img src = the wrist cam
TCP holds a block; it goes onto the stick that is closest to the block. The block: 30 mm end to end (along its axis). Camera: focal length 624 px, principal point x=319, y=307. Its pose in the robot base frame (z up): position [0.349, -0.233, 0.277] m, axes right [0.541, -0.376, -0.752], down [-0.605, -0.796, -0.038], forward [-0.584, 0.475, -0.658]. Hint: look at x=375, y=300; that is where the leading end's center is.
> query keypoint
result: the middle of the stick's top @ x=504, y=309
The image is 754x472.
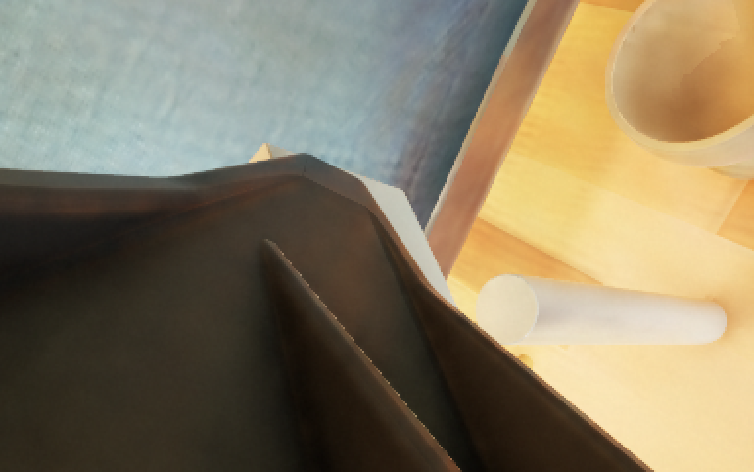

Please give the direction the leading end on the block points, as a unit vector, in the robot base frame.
[-0.06, -0.03, -1.00]
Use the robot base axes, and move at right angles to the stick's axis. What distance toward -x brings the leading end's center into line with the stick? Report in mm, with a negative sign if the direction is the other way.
-2.3
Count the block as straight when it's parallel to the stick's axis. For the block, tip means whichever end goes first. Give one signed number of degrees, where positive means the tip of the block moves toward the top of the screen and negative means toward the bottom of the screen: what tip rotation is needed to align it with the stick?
3
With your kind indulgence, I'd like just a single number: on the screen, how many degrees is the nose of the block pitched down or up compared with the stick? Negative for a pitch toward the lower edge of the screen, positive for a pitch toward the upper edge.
-3°
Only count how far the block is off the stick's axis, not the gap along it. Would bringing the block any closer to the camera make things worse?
No
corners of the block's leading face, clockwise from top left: x=304, y=279, x=404, y=188, x=469, y=328, x=348, y=408
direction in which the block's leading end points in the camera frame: [0.73, 0.10, 0.67]
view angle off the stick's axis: 32°
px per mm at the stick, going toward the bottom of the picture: 4.8
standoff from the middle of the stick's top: 35.8 mm
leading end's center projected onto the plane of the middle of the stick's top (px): x=492, y=308
